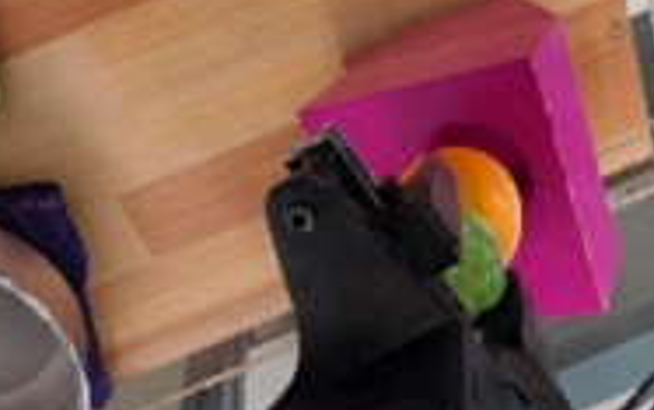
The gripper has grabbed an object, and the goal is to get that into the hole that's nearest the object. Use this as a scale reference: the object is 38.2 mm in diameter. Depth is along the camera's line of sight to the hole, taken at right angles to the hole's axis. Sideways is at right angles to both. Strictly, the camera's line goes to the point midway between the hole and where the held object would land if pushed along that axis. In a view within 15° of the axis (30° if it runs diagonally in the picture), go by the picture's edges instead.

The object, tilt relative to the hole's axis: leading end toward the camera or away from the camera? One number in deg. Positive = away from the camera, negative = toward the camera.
+11.6

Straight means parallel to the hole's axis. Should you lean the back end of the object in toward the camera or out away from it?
away
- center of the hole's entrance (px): [473, 179]
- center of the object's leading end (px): [457, 203]
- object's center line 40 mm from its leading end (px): [450, 272]
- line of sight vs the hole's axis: 33.3°
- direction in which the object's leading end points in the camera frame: [0.05, -0.50, 0.86]
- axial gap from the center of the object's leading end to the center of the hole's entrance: 15.0 mm
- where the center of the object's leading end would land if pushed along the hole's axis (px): [471, 180]
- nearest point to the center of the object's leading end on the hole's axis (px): [459, 203]
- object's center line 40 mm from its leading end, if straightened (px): [411, 280]
